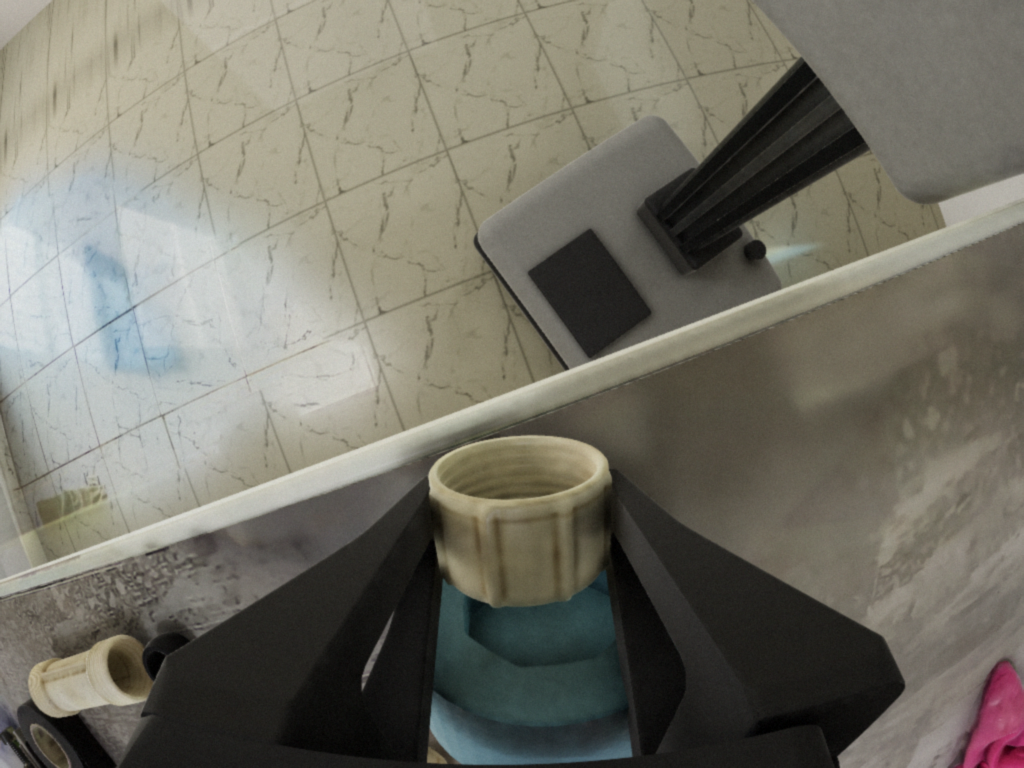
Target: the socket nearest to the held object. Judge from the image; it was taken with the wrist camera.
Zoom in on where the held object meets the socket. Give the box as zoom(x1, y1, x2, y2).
zoom(310, 388, 690, 768)
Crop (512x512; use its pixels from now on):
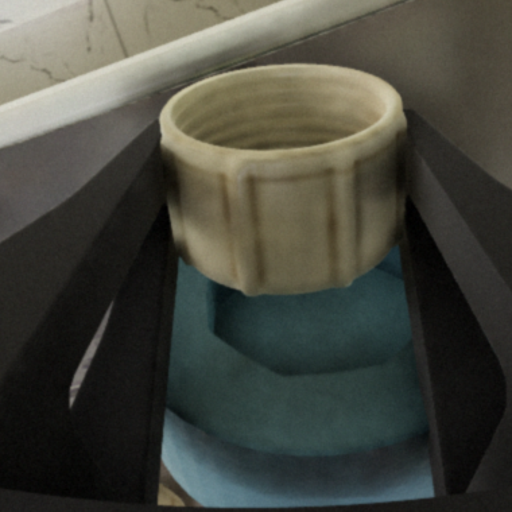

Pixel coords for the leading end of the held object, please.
(289, 237)

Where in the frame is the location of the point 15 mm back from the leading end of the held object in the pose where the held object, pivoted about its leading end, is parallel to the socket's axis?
(284, 164)

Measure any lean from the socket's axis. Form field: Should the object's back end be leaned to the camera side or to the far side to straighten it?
The back end should be leaned 7° to the camera side.

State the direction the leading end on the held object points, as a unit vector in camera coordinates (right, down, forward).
[0.07, 0.97, 0.22]

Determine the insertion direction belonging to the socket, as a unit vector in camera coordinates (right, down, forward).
[0.07, 0.94, 0.34]

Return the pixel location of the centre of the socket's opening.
(319, 287)

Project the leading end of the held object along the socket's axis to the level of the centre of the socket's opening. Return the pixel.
(293, 292)

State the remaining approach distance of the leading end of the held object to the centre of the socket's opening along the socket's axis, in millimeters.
13.3 mm
